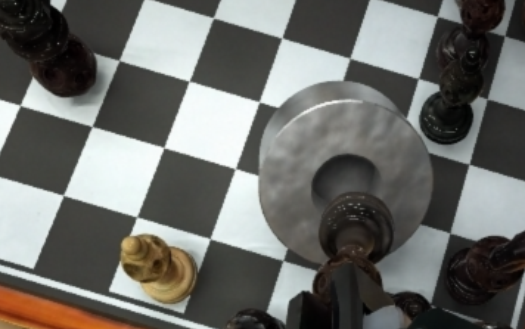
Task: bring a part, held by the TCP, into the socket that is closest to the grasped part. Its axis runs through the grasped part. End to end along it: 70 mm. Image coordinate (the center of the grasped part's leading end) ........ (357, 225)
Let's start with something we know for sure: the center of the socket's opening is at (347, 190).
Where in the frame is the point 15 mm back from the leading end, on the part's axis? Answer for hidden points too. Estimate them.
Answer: (355, 244)

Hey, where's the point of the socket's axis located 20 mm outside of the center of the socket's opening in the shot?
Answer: (353, 208)

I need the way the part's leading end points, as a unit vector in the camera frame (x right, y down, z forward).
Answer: [0.06, -0.51, 0.86]

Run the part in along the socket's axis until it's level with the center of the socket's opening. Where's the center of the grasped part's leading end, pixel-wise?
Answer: (348, 198)

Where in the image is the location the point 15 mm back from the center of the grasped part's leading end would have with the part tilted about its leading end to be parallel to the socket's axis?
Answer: (363, 243)

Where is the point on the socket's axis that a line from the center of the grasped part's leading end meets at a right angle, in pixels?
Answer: (356, 217)

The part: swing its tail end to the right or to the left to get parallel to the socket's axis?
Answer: Right

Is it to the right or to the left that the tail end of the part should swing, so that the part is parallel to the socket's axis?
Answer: Right

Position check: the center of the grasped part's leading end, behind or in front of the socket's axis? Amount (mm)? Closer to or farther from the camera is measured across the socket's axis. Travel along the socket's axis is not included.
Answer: 3 mm behind

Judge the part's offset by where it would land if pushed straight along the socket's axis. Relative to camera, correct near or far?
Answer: Near

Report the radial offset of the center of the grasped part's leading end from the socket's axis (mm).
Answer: 4
